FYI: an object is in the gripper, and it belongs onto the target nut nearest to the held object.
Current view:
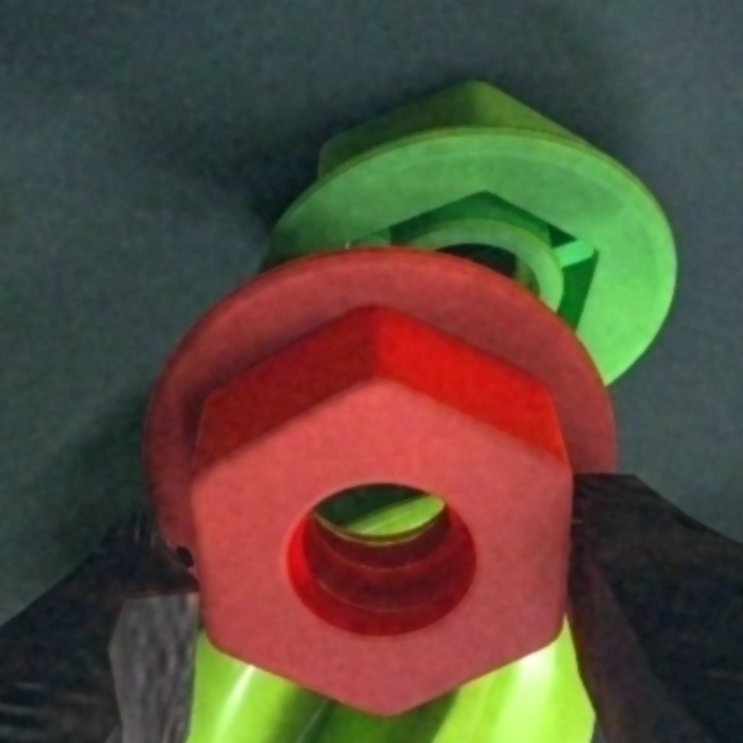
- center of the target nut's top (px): (464, 309)
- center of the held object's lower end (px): (377, 456)
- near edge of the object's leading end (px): (351, 241)
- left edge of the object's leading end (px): (149, 477)
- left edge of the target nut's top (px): (256, 329)
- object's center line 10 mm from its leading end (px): (380, 535)
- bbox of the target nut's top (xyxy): [256, 138, 678, 440]
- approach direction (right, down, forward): [0.00, -0.75, 0.66]
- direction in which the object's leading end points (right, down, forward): [0.03, -0.48, 0.88]
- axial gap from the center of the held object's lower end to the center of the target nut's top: 14.9 mm
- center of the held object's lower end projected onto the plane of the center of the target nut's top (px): (369, 315)
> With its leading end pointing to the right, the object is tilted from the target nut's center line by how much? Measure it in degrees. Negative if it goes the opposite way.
-1
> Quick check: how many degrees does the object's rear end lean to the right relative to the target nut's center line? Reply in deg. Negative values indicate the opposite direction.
+1
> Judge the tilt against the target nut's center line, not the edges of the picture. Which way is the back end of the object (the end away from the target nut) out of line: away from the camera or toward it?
Toward it
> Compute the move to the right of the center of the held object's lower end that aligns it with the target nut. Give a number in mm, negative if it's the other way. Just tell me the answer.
+7.8
